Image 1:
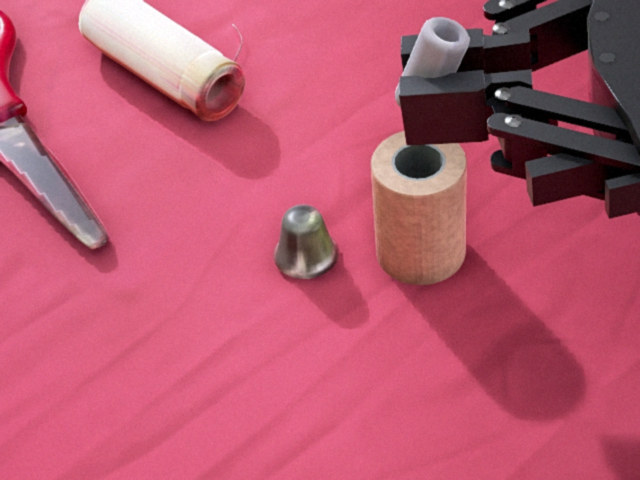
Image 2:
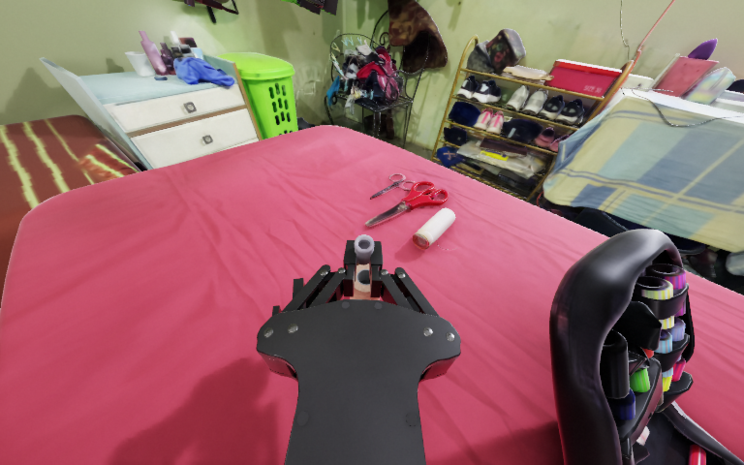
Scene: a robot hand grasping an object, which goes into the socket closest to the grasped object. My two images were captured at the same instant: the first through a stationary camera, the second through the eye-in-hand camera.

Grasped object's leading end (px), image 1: (416, 102)
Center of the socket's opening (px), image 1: (418, 161)
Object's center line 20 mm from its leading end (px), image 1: (441, 46)
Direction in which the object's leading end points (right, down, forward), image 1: [-0.26, 0.63, 0.73]
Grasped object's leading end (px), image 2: (363, 257)
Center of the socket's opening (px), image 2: (366, 276)
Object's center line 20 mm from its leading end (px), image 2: (364, 246)
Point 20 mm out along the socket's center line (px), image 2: (367, 261)
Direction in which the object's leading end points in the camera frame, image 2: [-0.05, 0.44, 0.90]
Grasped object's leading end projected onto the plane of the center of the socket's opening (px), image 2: (362, 276)
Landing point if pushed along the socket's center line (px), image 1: (417, 167)

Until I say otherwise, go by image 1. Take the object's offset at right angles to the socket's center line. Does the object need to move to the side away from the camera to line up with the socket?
Yes

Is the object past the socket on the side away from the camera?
No

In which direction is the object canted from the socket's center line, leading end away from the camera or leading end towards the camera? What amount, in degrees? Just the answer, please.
0°
